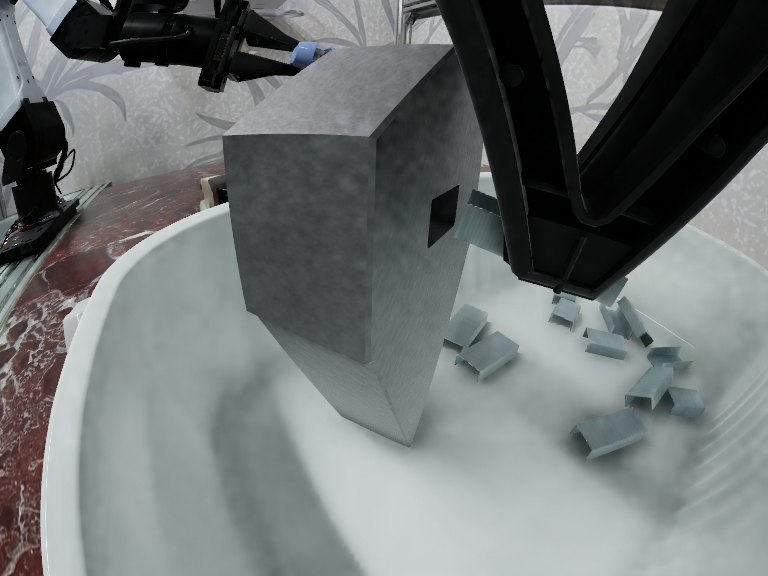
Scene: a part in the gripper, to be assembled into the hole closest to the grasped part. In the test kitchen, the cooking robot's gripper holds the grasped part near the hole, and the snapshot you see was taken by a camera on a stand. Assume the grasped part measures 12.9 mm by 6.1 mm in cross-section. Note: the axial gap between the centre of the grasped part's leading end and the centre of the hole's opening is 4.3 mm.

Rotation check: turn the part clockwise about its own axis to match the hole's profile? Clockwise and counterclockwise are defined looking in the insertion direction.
No
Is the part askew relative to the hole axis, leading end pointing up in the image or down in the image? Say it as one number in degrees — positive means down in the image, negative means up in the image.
-10
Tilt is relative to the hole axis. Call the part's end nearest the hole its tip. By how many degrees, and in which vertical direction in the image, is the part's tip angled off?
10° up
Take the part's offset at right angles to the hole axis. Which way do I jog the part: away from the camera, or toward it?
away
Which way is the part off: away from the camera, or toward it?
toward
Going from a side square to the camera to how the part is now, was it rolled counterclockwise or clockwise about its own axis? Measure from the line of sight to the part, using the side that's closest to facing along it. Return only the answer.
Counterclockwise
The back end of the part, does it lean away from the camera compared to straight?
Yes
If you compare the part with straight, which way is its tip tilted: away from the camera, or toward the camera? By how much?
Toward the camera, 13 degrees
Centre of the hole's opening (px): (444, 214)
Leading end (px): (464, 211)
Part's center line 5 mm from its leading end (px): (491, 222)
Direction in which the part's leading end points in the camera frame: [-0.91, -0.39, 0.14]
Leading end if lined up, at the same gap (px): (467, 219)
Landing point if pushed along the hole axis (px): (440, 206)
